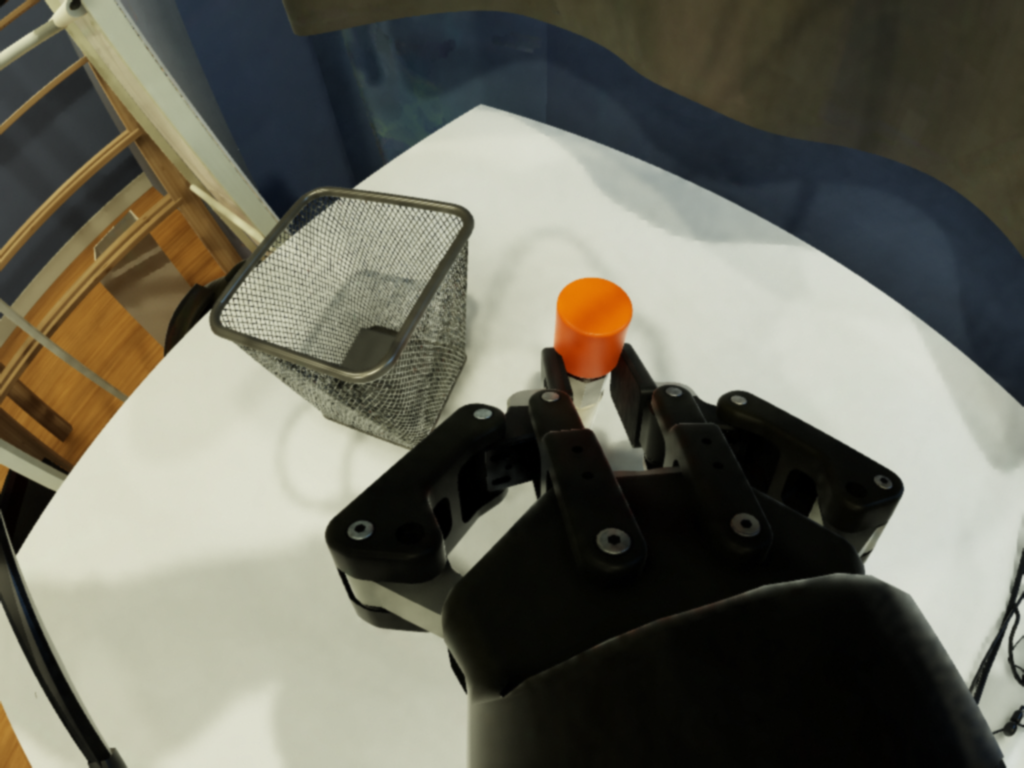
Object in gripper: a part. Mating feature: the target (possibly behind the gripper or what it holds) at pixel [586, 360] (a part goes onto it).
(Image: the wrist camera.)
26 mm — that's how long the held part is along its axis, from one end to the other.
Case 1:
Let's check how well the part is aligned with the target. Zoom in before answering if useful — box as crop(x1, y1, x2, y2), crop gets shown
crop(540, 270, 670, 400)
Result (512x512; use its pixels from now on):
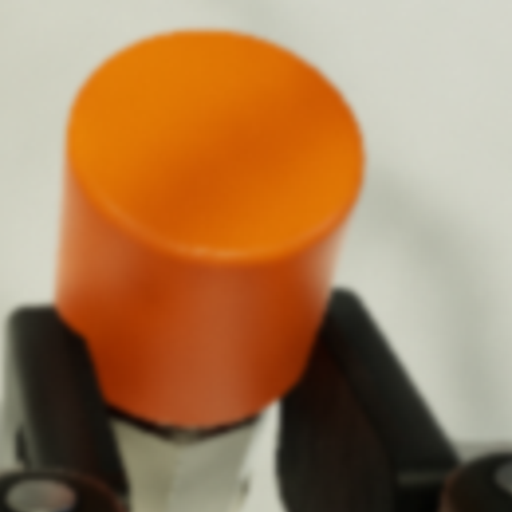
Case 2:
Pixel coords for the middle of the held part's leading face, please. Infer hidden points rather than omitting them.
[184, 317]
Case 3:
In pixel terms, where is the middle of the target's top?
[182, 354]
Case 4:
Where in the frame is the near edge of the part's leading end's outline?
[162, 429]
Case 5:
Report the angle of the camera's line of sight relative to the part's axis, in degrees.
34°
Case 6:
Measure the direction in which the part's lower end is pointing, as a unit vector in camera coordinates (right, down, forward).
[0.03, 0.49, 0.87]
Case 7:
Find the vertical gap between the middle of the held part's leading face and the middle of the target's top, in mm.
3.7 mm
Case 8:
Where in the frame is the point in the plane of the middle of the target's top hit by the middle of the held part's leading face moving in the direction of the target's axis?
[180, 338]
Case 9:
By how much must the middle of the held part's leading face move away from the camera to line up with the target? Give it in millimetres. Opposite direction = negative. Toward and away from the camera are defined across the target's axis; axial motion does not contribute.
-1.7
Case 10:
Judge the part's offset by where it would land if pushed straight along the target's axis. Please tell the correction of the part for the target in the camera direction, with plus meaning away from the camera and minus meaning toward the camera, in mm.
-1.7 mm
